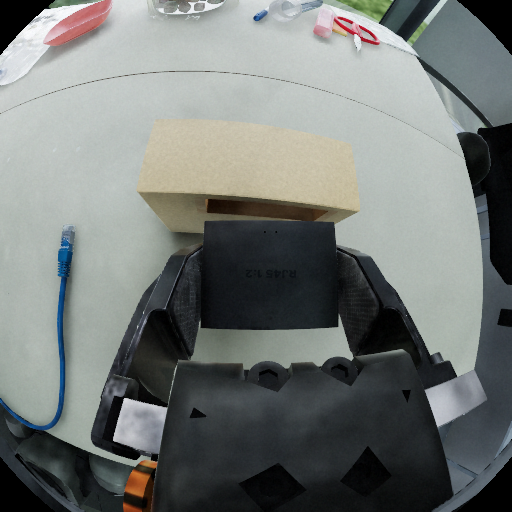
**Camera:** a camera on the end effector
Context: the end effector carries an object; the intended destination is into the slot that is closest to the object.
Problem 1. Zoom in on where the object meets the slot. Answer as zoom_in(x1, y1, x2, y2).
zoom_in(170, 100, 440, 370)
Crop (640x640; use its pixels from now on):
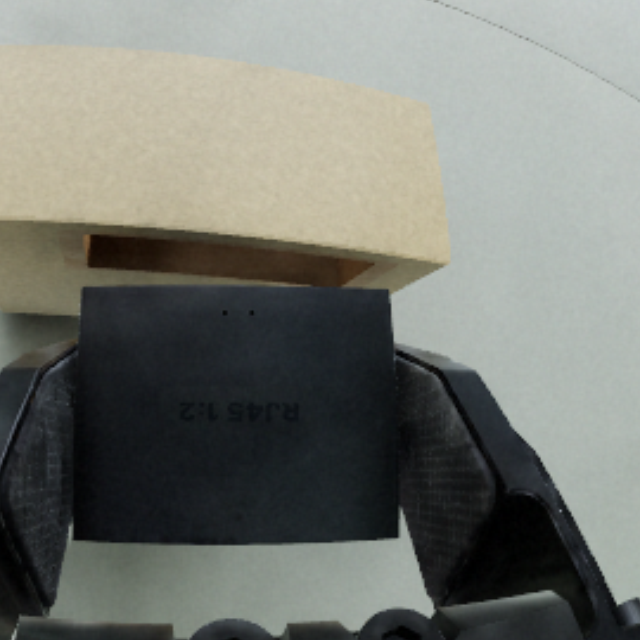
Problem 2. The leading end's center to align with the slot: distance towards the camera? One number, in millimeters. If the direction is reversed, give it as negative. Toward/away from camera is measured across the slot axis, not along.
-2.7
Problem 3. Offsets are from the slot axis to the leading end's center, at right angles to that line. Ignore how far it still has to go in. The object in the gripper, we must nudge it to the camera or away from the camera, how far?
Away from the camera, 2.7 mm.
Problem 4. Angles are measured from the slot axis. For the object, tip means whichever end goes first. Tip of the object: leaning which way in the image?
Left
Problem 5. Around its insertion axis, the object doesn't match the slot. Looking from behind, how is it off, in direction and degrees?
Counter-clockwise by 10°
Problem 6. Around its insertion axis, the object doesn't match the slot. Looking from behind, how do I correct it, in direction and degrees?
Clockwise by 10°
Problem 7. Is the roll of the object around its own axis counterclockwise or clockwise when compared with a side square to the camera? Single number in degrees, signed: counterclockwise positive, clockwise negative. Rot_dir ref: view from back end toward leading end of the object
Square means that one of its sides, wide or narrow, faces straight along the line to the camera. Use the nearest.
-3
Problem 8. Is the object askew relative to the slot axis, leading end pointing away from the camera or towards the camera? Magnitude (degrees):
3 degrees away
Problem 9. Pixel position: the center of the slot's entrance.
(227, 262)
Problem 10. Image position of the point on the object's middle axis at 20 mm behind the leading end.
(236, 405)
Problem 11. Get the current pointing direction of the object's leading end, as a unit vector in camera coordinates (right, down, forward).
[0.01, -0.98, 0.19]
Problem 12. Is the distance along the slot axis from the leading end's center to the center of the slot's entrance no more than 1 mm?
No
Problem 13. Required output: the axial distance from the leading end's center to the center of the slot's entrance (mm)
8.7
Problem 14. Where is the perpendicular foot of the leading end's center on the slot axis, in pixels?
(226, 304)
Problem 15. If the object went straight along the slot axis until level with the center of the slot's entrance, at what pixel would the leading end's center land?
(236, 258)
